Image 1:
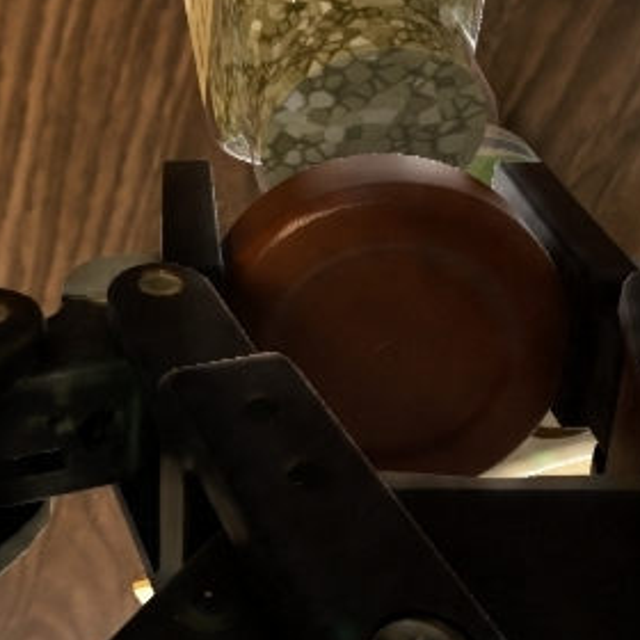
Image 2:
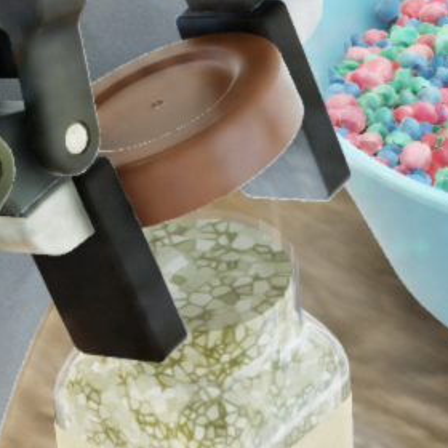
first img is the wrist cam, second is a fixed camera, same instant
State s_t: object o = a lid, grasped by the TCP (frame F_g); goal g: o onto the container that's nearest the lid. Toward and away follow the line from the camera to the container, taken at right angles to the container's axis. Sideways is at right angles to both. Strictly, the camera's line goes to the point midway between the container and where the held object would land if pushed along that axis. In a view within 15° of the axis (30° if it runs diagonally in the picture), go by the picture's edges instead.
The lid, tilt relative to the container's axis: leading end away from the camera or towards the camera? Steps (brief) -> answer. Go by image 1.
If it were straight, the lid would be seen about 50° from end-on
It's seen about 29° from end-on
Its tail end leans 50 - 29 = 21° towards the camera, so its leading end points away from the camera
Answer: away

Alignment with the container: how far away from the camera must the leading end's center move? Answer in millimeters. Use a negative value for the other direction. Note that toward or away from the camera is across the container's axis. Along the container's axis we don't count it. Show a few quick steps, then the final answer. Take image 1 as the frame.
Image 1: leading end at (372, 311), container at (374, 146)
Image 2: leading end at (182, 158), container at (195, 268)
Let g be the gap along the axis, d the offset away from image 1's camera, and s the offset to the right in image 1
s ≈ -7.8 mm
In image 1 it looks 20.3 mm out along the axis: 0.68 g + 0.74 d + 0.02 s = 20.3
In image 2 it looks 18.6 mm out along the axis: 0.81 g - 0.18 d + 0.56 s = 18.6
Solving: g = 28.6 mm, d = 1.3 mm
Answer: -1.3

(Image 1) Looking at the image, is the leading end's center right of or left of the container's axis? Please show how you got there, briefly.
Leading end at (372, 311), container at (374, 146)
Gap along the axis ≈ 28.6 mm
Pushed straight on, it lands at (327, 170)
Its miss has a component of 52.7 px left
Scale that way ≈ 6.77 px/mm
Offset = 52.7 / 6.77 = 7.8 mm
Answer: left
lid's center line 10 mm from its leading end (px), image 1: (385, 349)
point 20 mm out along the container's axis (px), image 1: (410, 240)
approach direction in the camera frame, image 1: [-0.07, -0.64, 0.76]
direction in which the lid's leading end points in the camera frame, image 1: [0.04, -0.33, 0.94]
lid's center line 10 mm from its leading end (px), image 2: (158, 108)
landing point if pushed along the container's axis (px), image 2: (191, 294)

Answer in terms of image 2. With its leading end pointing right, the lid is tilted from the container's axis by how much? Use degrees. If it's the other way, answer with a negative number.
20

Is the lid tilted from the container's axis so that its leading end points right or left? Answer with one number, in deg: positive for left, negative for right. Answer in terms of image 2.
-20
